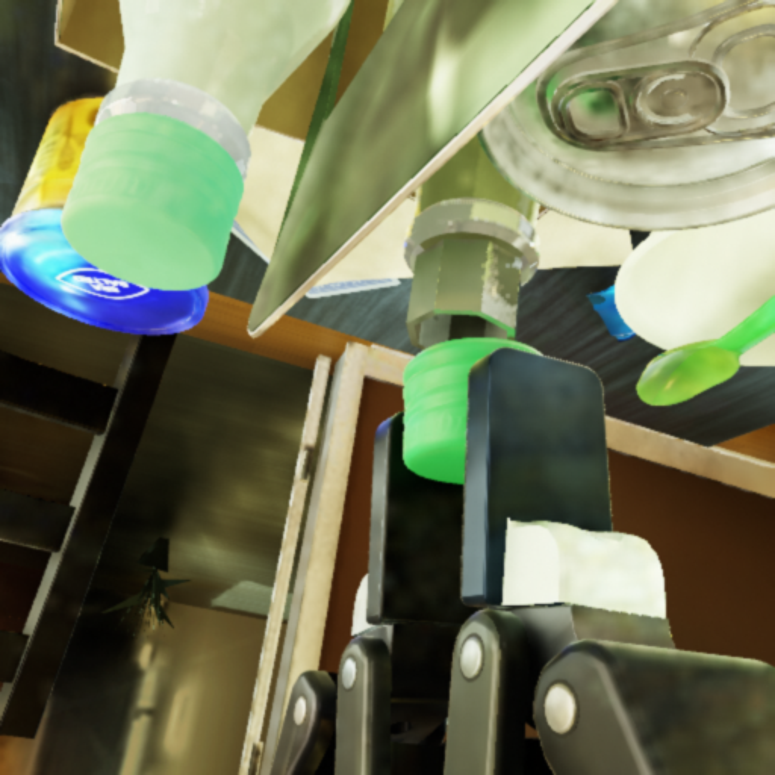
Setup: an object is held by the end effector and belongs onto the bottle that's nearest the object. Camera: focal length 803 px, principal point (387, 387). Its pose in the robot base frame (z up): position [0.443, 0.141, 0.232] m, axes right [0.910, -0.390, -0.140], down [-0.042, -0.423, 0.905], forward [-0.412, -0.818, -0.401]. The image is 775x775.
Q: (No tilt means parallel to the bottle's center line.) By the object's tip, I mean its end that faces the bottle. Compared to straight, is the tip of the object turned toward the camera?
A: Yes

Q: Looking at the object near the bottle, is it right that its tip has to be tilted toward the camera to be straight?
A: No

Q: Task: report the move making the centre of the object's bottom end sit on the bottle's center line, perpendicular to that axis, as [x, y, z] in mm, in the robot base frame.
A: [-4.2, -1.3, 0.0]

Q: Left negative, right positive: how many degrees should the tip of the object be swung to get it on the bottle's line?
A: 6°

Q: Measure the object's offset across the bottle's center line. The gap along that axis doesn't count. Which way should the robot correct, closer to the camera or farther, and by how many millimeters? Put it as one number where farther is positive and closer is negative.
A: +3 mm

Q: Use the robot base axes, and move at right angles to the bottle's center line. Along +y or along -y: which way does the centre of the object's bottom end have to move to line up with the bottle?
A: -y

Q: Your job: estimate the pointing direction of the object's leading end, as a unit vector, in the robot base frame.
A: [-0.09, 0.08, -0.99]

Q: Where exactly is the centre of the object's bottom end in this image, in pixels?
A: (477, 365)

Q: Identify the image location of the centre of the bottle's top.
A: (461, 337)

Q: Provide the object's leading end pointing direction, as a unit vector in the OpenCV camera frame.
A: [0.03, -0.93, 0.37]

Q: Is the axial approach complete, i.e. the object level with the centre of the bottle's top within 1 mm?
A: no

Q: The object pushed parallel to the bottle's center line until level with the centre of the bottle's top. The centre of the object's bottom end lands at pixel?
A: (481, 332)

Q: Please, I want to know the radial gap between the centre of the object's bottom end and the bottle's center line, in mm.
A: 4
